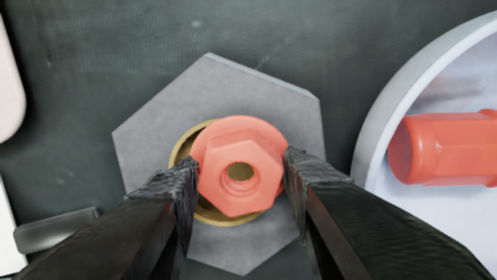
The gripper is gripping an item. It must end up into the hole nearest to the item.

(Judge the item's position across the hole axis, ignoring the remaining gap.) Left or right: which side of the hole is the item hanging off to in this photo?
right
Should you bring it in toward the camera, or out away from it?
Out away from it
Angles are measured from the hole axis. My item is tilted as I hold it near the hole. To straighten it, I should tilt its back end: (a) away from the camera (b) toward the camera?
b
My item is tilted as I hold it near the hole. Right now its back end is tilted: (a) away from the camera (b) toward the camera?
a
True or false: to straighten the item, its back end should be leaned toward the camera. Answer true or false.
true
